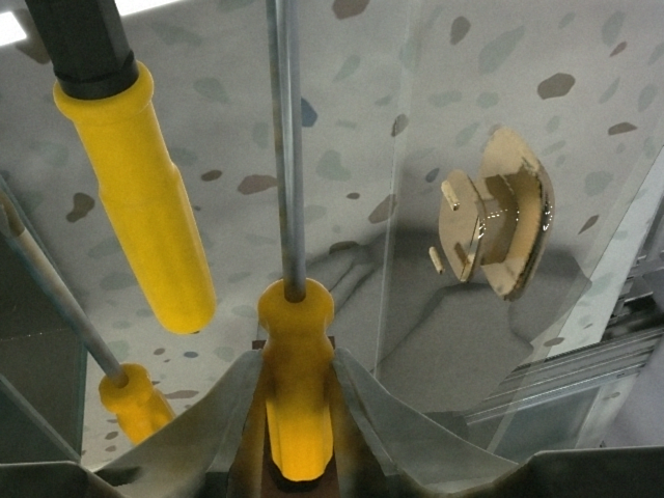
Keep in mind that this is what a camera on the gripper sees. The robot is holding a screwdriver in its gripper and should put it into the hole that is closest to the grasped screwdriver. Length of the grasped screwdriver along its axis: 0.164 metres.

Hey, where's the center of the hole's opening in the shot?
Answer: (297,462)

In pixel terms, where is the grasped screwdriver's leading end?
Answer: (302,456)

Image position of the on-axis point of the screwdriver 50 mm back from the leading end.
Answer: (297,348)

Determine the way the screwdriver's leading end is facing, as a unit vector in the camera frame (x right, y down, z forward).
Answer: [-0.01, 0.77, 0.64]

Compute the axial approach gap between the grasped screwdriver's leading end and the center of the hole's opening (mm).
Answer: 4 mm

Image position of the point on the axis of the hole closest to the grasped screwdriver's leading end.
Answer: (296,457)

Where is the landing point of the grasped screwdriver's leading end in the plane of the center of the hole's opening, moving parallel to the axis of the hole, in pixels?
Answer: (302,461)

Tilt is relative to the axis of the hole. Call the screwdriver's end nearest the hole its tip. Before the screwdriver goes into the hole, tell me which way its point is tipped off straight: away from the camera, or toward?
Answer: Toward

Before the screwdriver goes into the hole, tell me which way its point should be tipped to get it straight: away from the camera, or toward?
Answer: Away

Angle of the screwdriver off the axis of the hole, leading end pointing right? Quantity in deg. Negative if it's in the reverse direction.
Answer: -1

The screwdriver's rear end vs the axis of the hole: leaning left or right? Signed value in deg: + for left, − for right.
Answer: -1
